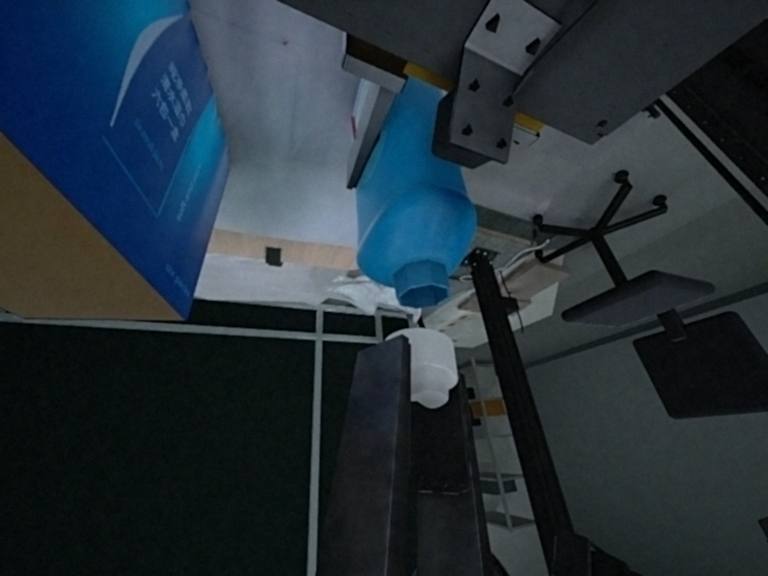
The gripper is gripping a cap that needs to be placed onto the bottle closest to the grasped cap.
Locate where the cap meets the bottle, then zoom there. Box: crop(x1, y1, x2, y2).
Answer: crop(310, 230, 510, 430)
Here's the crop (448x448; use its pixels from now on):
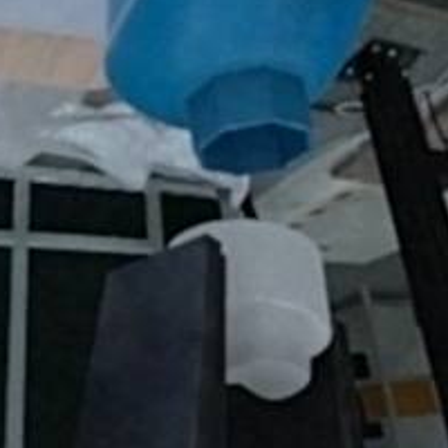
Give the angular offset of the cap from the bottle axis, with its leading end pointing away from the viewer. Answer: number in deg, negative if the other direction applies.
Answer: +13
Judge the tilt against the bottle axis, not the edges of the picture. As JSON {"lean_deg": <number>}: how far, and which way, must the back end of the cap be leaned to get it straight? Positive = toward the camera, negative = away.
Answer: {"lean_deg": -13}
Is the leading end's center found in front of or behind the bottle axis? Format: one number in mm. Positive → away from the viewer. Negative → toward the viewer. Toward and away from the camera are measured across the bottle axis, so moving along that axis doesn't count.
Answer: +7.8
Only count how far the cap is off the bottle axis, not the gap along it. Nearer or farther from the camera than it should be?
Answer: farther
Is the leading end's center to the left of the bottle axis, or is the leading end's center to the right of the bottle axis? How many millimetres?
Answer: Left, 5.9 mm
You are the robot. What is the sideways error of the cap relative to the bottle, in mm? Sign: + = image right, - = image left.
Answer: -5.9 mm
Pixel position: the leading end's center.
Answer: (242,261)
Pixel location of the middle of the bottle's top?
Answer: (254,150)
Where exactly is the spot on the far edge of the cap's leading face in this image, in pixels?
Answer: (247,297)
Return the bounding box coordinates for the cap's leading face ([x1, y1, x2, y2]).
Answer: [165, 219, 320, 297]
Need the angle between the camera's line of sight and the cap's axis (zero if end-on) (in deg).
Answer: 61°
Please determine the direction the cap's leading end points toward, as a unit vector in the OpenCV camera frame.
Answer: [0.07, -0.76, 0.65]
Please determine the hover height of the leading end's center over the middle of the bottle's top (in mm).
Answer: 20.9 mm
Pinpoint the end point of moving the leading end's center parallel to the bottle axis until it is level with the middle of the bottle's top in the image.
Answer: (229,169)
